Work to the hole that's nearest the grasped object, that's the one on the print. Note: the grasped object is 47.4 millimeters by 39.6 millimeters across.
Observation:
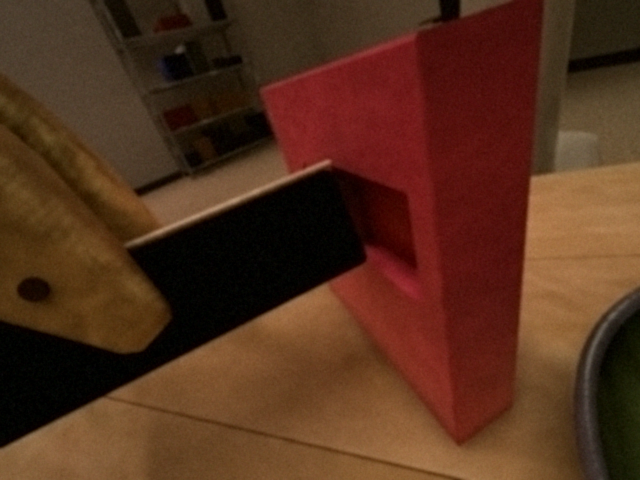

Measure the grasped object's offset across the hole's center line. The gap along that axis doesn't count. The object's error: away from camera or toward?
Away from the camera.
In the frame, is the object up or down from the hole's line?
It's up from the line in the frame.
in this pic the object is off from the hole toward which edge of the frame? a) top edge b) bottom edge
a
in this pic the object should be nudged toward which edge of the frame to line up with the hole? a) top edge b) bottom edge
b
